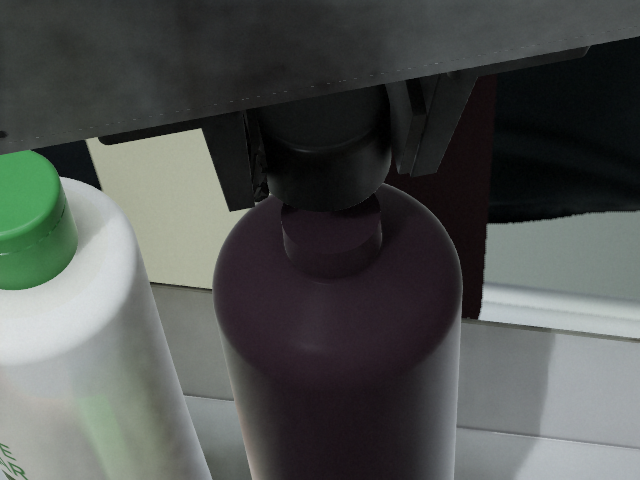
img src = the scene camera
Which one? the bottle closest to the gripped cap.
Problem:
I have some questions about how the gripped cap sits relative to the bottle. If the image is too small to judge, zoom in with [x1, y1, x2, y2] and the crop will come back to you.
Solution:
[190, 60, 460, 330]
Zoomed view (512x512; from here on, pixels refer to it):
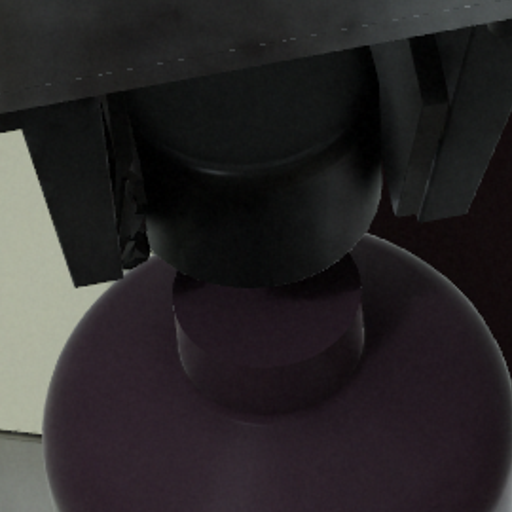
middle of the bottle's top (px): (266, 290)
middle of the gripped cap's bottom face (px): (254, 185)
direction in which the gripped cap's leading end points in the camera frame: [0.06, 0.56, 0.83]
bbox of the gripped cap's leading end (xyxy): [127, 86, 382, 290]

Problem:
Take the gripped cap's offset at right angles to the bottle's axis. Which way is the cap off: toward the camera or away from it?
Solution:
Away from the camera, 6 mm.

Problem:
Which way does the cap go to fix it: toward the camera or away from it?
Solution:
Toward the camera, 6 mm.
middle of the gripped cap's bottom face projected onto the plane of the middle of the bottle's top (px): (261, 259)

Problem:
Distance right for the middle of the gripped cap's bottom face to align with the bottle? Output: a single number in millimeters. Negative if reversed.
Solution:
0
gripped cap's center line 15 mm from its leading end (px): (247, 114)
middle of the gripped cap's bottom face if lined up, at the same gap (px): (260, 217)

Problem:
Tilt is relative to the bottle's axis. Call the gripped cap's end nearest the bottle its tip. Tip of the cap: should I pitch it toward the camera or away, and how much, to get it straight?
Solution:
Toward, 2°
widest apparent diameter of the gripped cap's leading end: 255 px
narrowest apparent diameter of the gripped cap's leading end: 202 px
